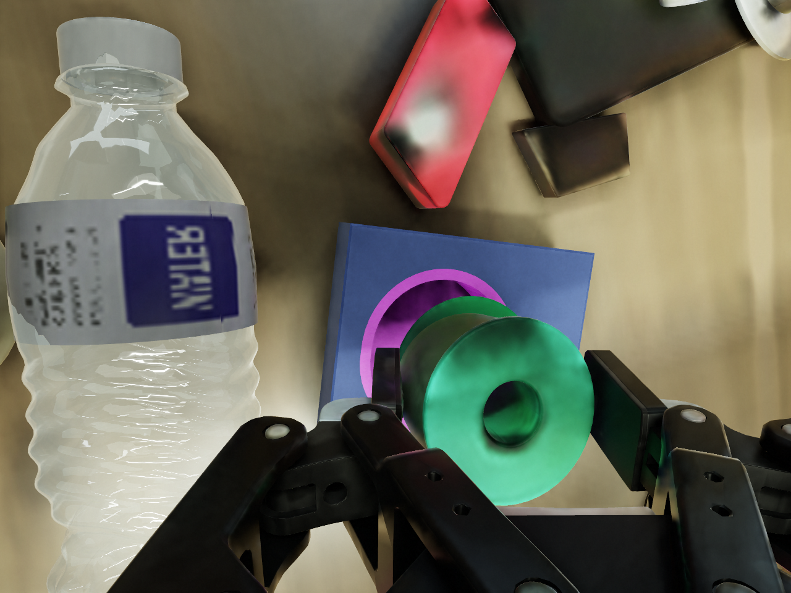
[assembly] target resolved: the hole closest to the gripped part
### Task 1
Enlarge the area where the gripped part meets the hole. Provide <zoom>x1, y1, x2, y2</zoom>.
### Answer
<zoom>340, 240, 650, 550</zoom>
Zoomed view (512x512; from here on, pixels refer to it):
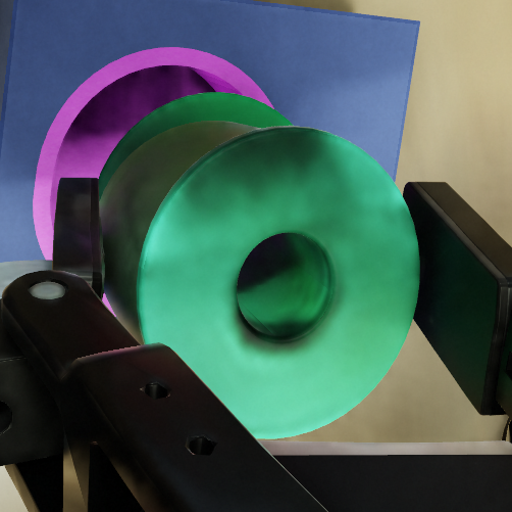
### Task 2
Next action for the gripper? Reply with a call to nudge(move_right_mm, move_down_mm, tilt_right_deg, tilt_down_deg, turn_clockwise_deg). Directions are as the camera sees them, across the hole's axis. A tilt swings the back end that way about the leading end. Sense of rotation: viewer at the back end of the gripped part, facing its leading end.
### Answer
nudge(-3.1, -2.4, 0, 0, 0)
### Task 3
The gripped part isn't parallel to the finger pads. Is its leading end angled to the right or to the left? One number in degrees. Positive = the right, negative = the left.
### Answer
-11
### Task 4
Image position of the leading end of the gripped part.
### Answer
x=209, y=220
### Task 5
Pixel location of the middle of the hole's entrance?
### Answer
x=165, y=187
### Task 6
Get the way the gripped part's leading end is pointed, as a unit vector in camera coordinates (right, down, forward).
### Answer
[-0.23, -0.14, 0.96]
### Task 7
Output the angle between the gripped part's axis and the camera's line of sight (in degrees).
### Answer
25
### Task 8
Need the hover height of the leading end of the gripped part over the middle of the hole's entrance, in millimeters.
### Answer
18.4
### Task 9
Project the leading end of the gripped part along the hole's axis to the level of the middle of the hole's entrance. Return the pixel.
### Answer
x=179, y=197
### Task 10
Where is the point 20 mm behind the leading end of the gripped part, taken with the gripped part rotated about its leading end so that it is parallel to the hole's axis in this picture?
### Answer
x=248, y=250
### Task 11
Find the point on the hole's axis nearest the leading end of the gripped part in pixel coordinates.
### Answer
x=194, y=209
